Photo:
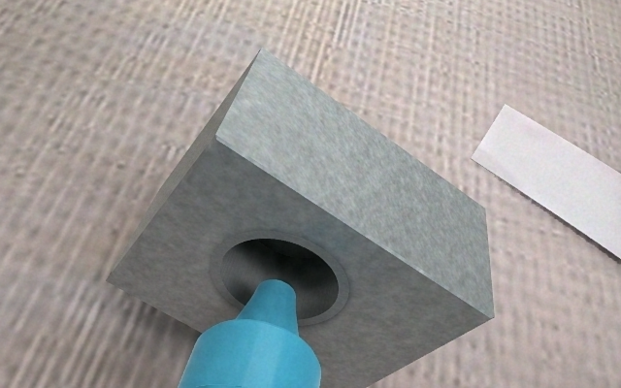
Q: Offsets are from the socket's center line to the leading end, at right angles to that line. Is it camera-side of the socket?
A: No.

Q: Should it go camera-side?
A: Yes.

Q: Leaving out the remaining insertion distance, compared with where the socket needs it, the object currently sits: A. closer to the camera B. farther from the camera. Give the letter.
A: B

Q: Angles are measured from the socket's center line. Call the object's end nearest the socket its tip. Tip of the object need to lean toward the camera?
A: Yes

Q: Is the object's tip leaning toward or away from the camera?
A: It's leaning away from the camera.
